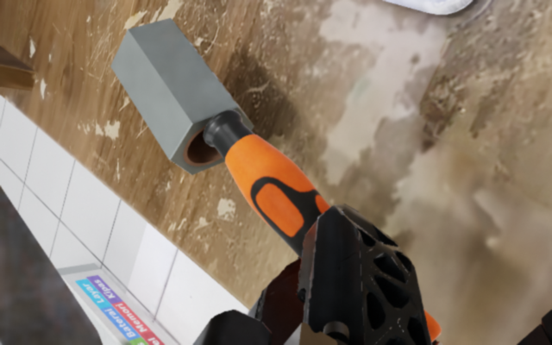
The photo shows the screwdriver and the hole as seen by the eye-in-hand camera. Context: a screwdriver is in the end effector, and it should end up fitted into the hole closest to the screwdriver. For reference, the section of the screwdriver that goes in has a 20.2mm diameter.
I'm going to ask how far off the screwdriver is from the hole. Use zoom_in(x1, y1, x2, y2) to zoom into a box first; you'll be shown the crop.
zoom_in(70, 0, 390, 320)
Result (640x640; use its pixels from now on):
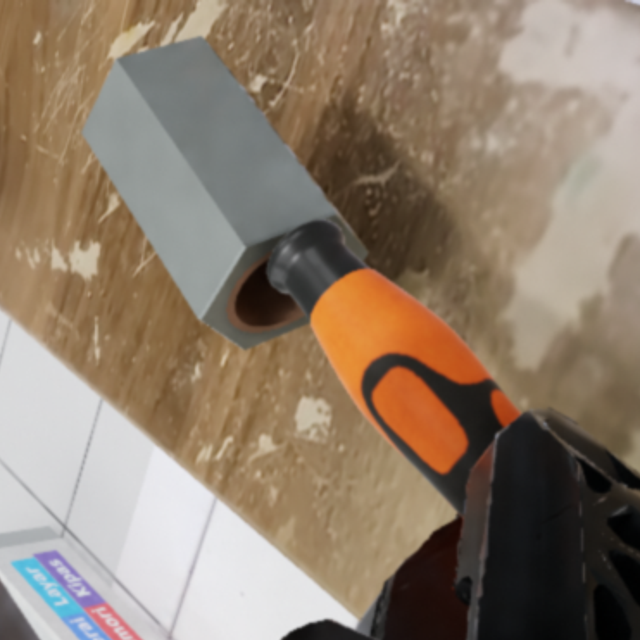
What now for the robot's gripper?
Swing the screwdriver's back end 5.1° left, pivoting on its leading end. Shift the screwdriver 6 mm left and 13 mm farther from the camera. Then slide it straight in.
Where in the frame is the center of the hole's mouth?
(288, 285)
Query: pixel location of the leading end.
(298, 248)
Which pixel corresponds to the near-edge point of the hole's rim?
(268, 258)
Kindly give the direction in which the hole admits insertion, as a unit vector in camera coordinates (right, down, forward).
[-0.54, -0.73, 0.42]
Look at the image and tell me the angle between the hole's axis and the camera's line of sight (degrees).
58.0
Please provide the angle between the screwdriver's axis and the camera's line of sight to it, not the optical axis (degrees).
57.8
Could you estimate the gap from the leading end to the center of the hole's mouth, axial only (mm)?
3
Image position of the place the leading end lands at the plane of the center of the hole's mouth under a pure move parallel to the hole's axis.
(290, 236)
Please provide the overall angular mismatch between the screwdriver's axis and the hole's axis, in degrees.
5.2
